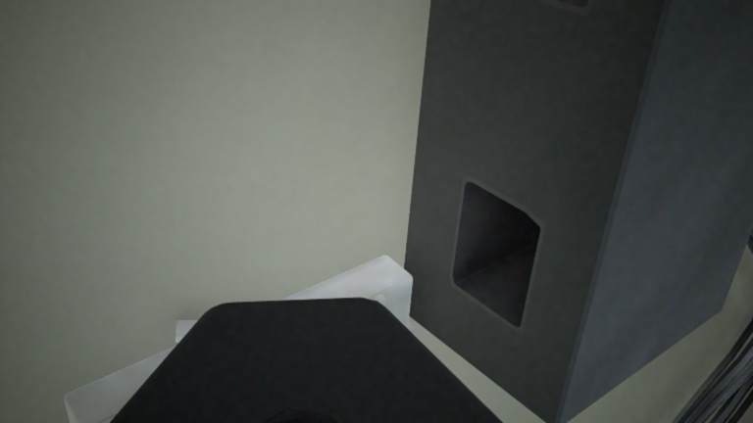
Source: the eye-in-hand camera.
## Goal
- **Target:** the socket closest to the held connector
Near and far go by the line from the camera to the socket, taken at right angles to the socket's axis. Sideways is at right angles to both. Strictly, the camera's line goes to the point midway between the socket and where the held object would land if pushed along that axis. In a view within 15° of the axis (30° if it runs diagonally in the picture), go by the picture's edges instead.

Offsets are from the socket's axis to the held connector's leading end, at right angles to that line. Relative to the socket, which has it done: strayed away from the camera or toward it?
away
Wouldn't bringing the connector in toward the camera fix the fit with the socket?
Yes
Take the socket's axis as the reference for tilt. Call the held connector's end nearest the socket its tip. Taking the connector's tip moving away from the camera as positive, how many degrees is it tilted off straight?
-3.1°
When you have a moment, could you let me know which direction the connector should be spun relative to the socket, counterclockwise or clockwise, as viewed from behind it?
Counterclockwise
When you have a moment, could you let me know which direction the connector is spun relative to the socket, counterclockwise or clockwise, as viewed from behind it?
Clockwise
